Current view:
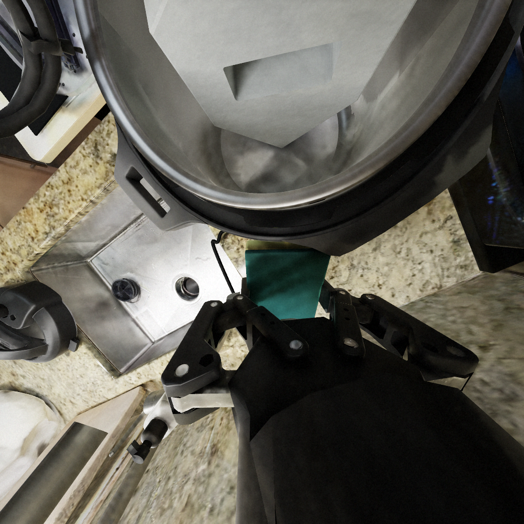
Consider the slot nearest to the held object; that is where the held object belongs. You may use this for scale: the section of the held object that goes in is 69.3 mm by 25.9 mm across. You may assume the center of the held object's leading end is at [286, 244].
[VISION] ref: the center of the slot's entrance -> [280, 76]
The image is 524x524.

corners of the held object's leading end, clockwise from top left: [246, 239], [321, 237], [333, 250], [244, 253]
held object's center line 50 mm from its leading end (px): [282, 289]
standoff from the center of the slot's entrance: 112.6 mm
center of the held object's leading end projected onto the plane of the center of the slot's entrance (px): [280, 76]
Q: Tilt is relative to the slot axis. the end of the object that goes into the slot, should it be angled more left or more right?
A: left
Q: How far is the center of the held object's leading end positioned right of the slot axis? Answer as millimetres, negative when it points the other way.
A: 0.1
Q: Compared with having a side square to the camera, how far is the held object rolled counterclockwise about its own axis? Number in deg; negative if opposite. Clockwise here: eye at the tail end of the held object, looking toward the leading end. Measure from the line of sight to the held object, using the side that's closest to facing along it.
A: -13
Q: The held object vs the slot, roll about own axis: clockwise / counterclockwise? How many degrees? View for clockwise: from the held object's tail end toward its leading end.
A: clockwise, 10°
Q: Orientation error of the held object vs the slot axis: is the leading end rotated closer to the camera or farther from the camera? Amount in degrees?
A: closer, 19°
